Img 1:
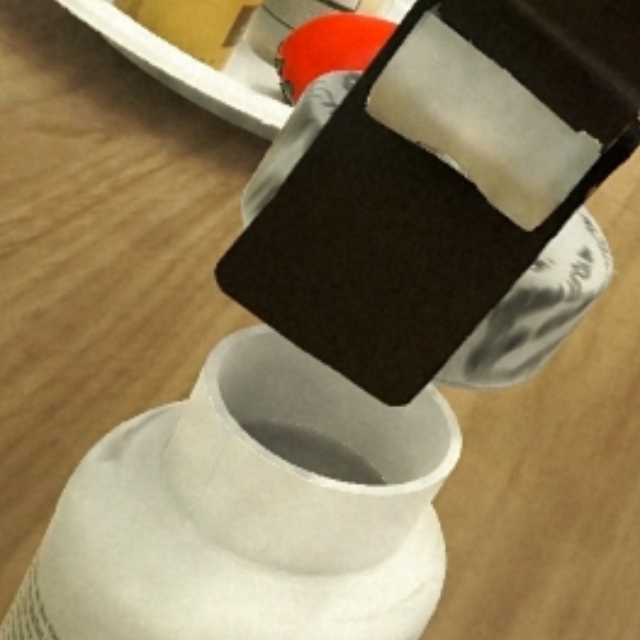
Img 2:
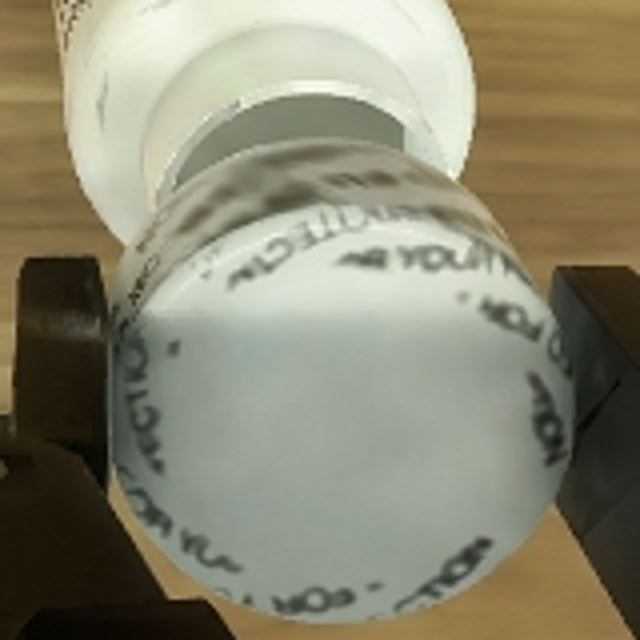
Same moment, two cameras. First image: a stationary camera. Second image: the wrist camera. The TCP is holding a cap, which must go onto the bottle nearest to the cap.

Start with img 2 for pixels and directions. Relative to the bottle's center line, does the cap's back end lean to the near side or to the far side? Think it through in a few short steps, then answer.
Leading end at [314, 325]
10 mm back along its center line: [332, 383]
If it were straight, that would be at [334, 393]
The difference has a component of 10.0 px to the near side
At about 9.46 px/mm, that's 10.0 / 9.46 = 1.1 mm
Its back end leans asin(1.1 / 10) = 6° that way, so its leading end points to the far side
Answer: near side

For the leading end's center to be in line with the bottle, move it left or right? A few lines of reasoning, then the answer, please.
Leading end at [314, 325], bottle at [305, 217]
Gap along the axis ≈ 16.9 mm
Pushed straight on, it lands at [283, 226]
Its miss has a component of 23.4 px left
Scale that way ≈ 9.84 px/mm
Offset = 23.4 / 9.84 = 2.4 mm
Answer: right

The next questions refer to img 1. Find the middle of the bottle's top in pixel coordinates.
[341, 403]

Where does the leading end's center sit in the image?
[399, 283]

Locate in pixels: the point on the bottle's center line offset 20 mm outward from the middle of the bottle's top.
[413, 273]

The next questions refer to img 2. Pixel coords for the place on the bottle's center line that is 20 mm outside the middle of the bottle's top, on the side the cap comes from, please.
[344, 335]

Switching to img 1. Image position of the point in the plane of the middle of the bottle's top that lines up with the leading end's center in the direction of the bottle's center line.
[340, 391]

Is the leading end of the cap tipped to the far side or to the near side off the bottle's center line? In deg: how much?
1° to the near side

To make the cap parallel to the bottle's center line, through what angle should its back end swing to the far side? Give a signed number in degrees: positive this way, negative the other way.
-1

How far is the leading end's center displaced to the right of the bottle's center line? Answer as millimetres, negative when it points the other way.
-0.8
